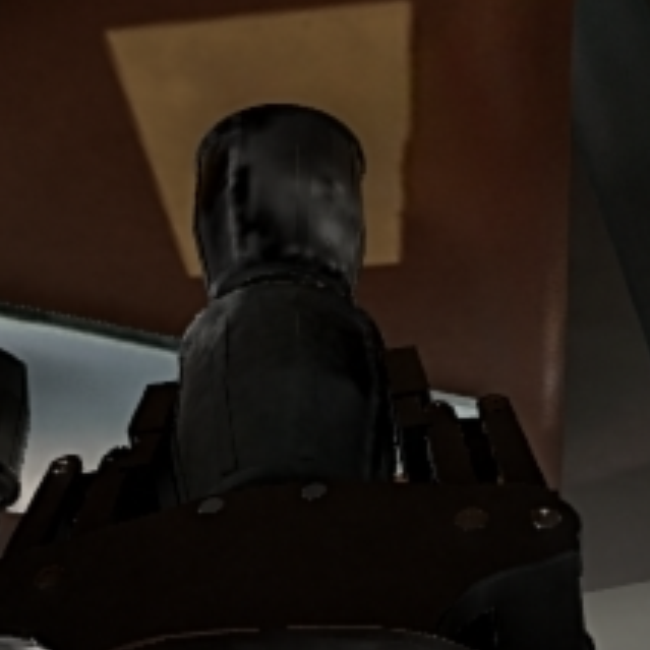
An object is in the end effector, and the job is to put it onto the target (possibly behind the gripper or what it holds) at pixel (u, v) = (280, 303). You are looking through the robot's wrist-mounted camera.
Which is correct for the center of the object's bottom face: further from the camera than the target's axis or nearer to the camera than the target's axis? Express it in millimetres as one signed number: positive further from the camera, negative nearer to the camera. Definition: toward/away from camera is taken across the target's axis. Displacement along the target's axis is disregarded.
-4.2
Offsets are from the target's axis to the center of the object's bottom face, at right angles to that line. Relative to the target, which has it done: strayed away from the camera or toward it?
toward
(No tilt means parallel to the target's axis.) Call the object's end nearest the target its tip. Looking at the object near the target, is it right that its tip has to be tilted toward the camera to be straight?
Yes
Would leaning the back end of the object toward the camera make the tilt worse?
Yes
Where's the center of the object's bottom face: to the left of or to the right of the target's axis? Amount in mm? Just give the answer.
Right, 0.6 mm
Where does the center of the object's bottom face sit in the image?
(283, 365)
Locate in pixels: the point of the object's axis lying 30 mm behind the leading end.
(286, 469)
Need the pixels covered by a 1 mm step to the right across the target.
4.2
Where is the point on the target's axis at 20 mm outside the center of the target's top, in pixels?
(281, 376)
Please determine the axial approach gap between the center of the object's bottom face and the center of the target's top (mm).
19.6 mm
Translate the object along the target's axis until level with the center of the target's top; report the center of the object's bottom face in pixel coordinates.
(283, 293)
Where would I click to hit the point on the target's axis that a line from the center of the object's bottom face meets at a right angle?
(281, 375)
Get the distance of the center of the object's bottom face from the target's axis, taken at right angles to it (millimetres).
4.2 mm
